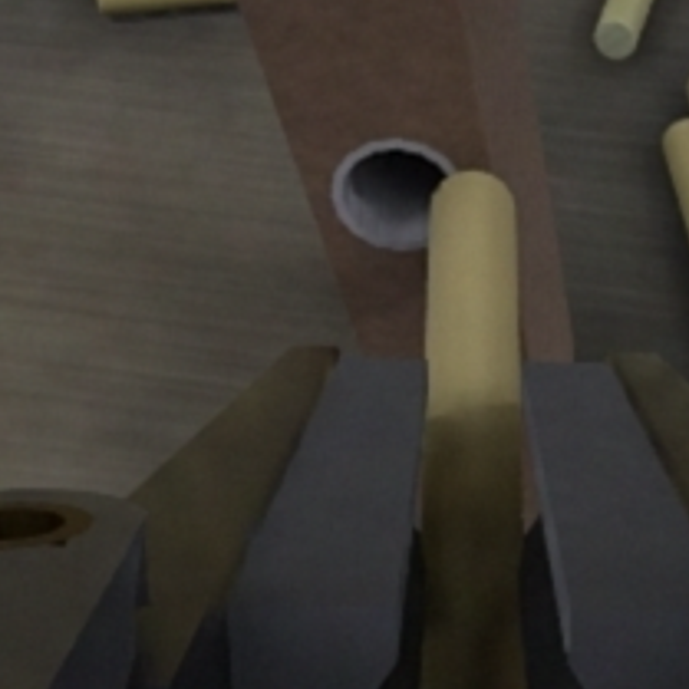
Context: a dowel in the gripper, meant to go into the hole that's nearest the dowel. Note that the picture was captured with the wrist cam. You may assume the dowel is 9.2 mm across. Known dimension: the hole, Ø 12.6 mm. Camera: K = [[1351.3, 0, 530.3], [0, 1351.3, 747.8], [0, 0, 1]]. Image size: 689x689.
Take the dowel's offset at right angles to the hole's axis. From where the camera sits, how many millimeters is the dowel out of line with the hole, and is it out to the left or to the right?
8.3 mm, to the right

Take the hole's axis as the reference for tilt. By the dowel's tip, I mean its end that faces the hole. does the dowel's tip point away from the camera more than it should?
yes

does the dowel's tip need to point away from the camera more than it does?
no

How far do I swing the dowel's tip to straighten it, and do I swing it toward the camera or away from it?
7°, toward the camera

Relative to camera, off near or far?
Near
